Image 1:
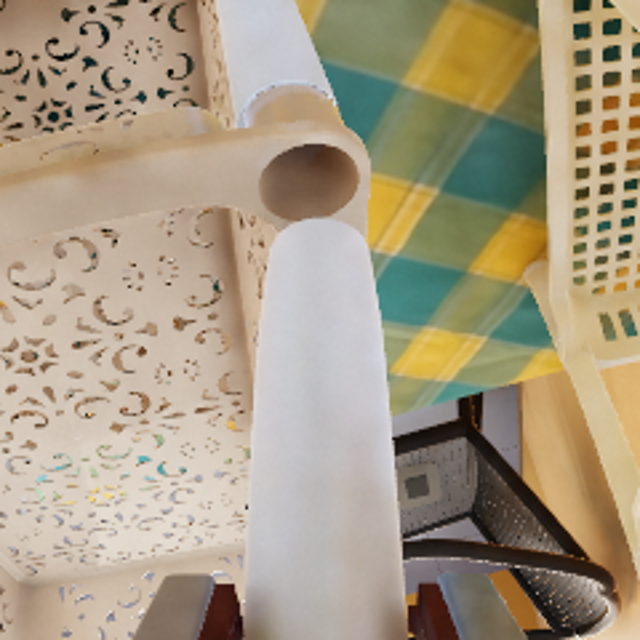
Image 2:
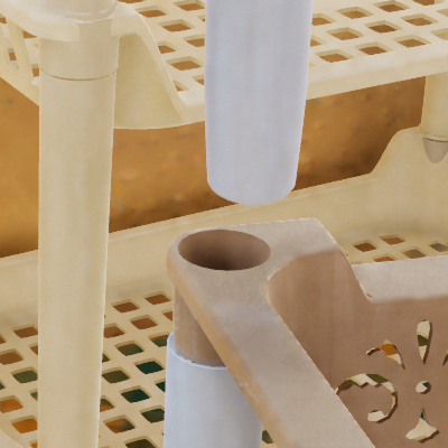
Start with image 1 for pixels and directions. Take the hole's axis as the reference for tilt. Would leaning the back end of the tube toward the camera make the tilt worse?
Yes
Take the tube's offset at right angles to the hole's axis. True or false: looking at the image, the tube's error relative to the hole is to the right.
False
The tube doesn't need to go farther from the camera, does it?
No, it doesn't.
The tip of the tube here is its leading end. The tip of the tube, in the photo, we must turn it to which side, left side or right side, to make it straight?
left
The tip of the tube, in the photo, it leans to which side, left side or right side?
right
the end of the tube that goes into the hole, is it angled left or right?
right
